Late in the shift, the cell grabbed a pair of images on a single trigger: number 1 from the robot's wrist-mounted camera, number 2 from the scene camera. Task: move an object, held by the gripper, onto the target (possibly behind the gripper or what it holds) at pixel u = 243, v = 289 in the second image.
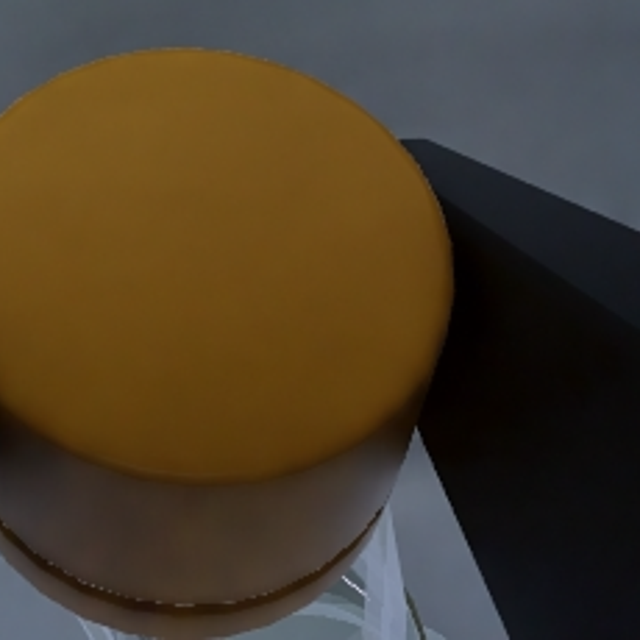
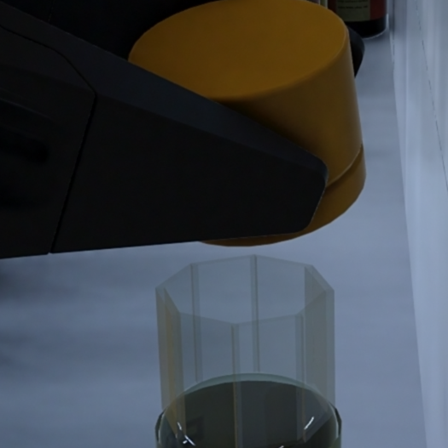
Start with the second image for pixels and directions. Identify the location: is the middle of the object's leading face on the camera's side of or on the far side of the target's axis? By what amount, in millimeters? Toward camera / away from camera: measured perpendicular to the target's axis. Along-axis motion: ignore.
far side, 0.4 mm
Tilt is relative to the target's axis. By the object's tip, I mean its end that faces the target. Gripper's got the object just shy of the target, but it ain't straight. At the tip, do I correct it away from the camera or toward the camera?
Toward
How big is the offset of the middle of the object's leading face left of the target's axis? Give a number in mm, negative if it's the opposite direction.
-3.0
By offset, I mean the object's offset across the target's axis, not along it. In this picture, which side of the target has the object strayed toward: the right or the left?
It has strayed toward the right.
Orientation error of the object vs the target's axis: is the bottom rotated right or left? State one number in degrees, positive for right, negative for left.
7
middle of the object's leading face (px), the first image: (171, 419)
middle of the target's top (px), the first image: (225, 549)
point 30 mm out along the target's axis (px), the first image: (157, 362)
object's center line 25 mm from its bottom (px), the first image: (191, 240)
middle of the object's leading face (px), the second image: (259, 186)
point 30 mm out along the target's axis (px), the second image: (238, 110)
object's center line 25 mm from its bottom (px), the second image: (235, 45)
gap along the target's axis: 17.3 mm
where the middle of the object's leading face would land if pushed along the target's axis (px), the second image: (262, 287)
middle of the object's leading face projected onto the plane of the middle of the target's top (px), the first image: (208, 519)
